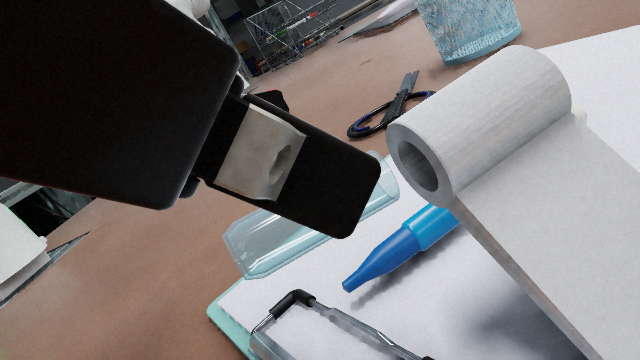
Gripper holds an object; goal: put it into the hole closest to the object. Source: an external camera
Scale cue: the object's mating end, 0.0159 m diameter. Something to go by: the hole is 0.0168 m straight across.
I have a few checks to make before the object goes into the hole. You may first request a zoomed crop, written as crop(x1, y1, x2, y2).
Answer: crop(190, 0, 550, 360)
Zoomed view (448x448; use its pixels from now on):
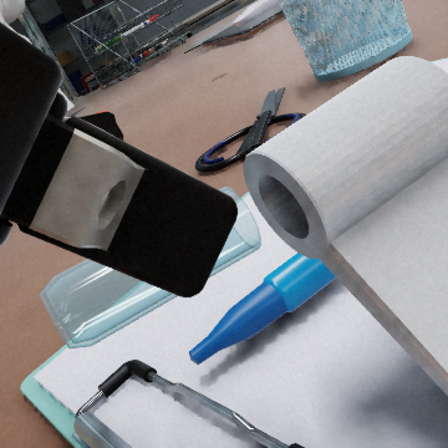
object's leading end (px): (240, 218)
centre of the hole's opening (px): (282, 207)
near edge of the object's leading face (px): (250, 210)
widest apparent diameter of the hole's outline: 76 px
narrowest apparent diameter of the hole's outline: 29 px
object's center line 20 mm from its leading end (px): (161, 262)
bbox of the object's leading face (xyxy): [221, 186, 261, 249]
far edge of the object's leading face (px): (231, 225)
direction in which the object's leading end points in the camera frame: [0.86, -0.46, 0.20]
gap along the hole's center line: 9.9 mm
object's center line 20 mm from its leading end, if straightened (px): (166, 269)
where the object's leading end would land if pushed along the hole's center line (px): (275, 194)
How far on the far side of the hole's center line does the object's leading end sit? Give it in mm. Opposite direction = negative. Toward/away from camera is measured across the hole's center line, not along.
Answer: -0.9
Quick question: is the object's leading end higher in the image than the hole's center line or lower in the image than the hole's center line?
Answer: higher
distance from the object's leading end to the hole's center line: 3.4 mm
